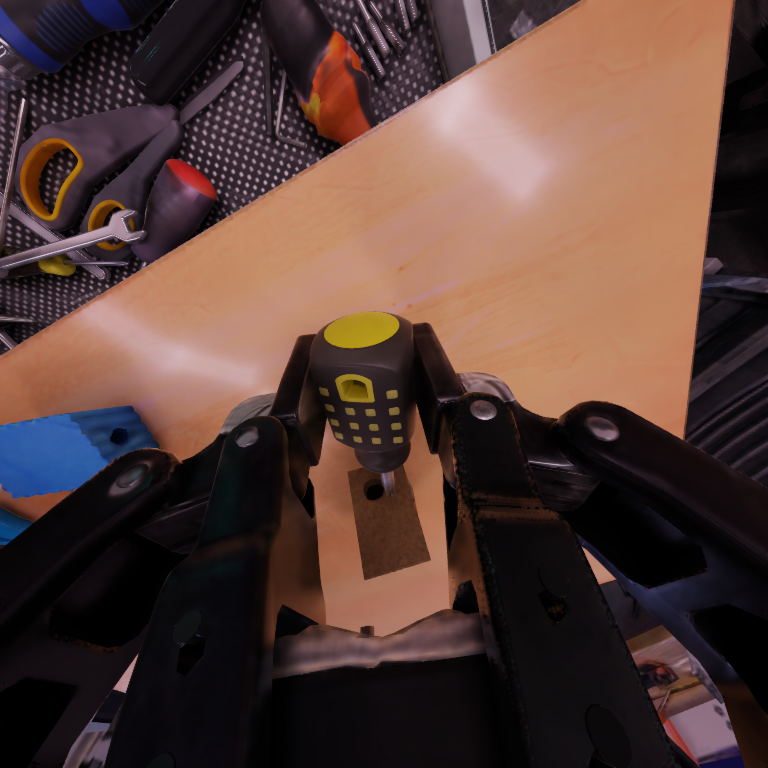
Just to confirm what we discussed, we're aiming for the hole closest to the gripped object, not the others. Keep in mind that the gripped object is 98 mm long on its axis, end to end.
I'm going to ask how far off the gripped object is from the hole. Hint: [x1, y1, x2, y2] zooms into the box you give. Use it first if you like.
[340, 450, 440, 550]
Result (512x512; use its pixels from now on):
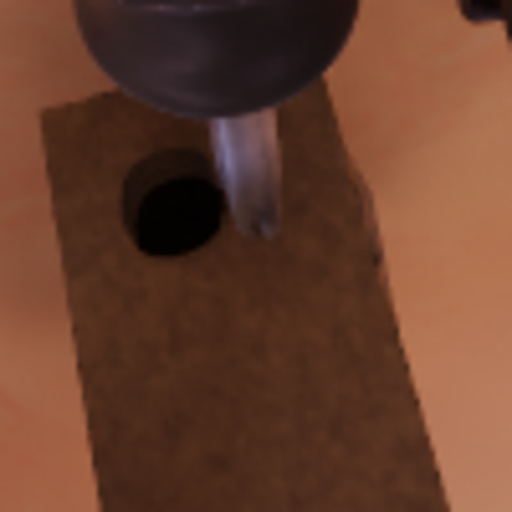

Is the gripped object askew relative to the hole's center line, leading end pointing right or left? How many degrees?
right, 1.2°

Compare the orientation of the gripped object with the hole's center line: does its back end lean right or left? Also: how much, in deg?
left, 1.2°

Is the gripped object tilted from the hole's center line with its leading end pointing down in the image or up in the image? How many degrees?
down, 14.2°

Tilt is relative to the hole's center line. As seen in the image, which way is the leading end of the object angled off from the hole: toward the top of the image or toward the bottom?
bottom

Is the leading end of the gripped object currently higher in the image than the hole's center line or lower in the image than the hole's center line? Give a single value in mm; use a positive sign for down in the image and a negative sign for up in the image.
5

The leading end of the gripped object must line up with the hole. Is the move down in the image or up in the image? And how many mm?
up, 5 mm

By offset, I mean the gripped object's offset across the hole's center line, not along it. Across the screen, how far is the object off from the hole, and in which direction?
11 mm to the right
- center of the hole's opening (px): x=172, y=201
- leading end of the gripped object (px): x=263, y=229
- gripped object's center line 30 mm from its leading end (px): x=234, y=62
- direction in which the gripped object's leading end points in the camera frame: [0.10, 0.76, 0.64]
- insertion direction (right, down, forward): [0.08, 0.58, 0.81]
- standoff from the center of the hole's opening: 10 mm
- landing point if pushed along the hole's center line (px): x=268, y=251
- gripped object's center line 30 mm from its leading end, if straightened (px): x=241, y=145
